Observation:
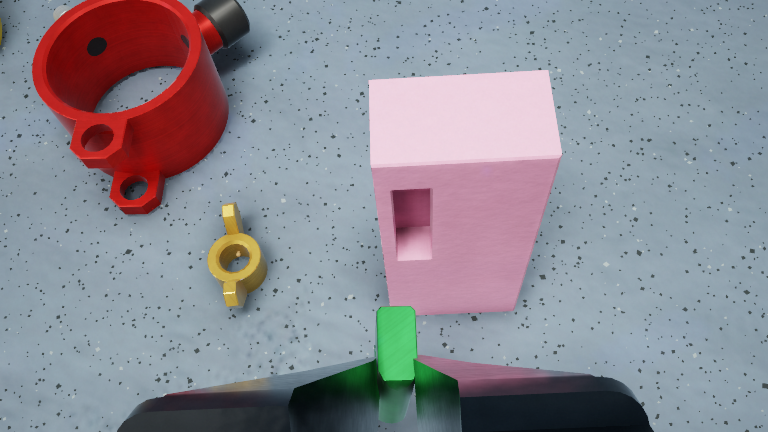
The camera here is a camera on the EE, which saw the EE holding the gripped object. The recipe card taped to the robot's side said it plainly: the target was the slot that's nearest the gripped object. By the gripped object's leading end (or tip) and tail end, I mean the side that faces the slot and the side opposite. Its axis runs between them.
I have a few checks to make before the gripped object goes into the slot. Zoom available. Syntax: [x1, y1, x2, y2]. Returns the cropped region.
[220, 72, 580, 432]
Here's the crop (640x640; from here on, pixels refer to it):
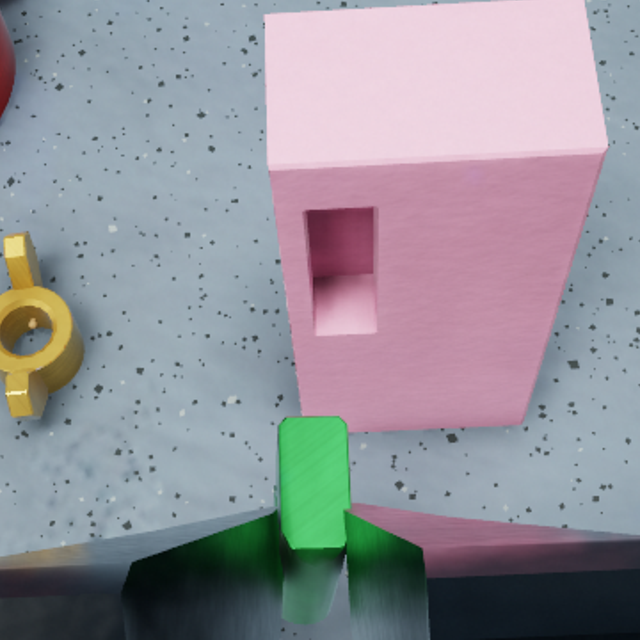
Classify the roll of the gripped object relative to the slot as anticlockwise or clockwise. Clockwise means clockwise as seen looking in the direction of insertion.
Clockwise
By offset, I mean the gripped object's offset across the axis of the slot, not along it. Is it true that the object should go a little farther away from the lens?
Yes
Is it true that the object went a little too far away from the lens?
No
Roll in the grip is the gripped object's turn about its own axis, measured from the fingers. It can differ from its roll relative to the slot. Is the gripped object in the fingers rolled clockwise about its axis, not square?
Yes
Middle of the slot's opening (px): (343, 277)
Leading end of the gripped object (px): (306, 465)
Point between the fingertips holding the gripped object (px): (314, 524)
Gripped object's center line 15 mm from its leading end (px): (309, 559)
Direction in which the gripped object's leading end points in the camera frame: [-0.03, -0.89, 0.46]
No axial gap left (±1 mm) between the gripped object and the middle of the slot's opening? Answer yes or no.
No
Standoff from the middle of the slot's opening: 34.6 mm
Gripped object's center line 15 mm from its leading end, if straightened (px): (309, 559)
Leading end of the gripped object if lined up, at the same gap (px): (353, 469)
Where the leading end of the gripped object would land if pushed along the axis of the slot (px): (299, 272)
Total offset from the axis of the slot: 8.0 mm
